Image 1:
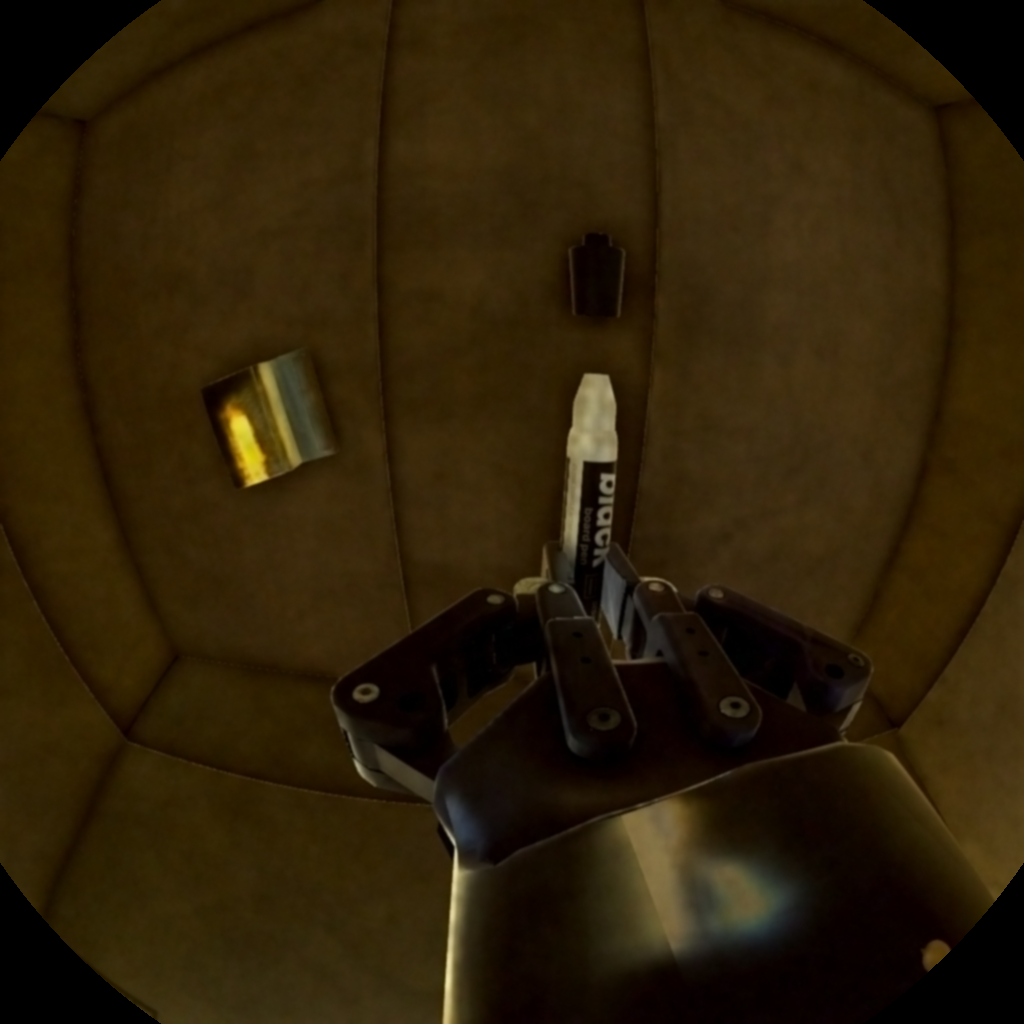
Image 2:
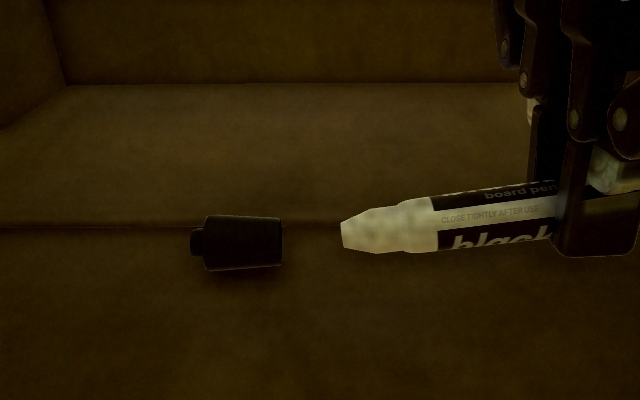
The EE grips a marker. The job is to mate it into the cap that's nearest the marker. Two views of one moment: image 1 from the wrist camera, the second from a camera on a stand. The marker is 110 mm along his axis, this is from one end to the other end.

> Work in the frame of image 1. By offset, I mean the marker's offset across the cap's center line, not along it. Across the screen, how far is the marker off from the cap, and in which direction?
0.6 mm to the right

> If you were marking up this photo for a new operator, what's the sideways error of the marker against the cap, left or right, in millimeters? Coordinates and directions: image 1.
Right, 0.6 mm

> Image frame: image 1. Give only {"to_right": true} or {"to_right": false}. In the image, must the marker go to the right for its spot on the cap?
{"to_right": false}

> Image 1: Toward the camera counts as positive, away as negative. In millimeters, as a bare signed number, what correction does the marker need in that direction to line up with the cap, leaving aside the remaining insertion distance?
-2.0

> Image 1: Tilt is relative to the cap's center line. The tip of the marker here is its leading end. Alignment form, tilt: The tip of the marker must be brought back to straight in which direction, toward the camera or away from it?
The tip must be brought back 10° toward the camera.

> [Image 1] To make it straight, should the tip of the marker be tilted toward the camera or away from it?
The tip should be tilted 10° toward the camera.
